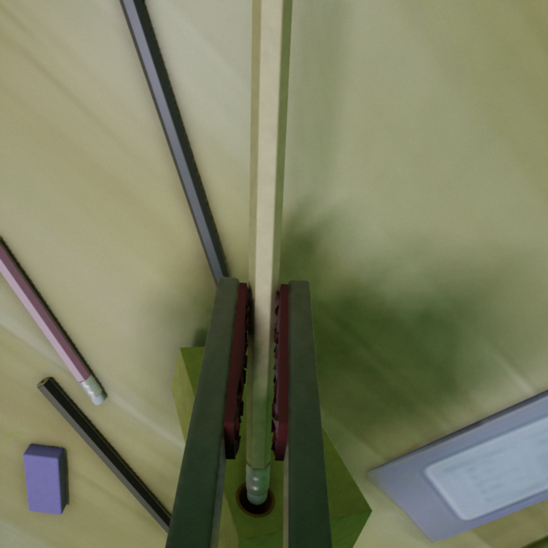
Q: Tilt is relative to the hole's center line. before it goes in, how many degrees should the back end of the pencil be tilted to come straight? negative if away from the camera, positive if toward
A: -3°
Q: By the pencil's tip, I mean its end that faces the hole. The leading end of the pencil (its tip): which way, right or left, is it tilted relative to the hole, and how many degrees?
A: Right, 12°
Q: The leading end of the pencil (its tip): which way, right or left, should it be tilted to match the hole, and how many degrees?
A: Left, 12°
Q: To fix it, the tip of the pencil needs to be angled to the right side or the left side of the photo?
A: It needs to be angled to the left side.
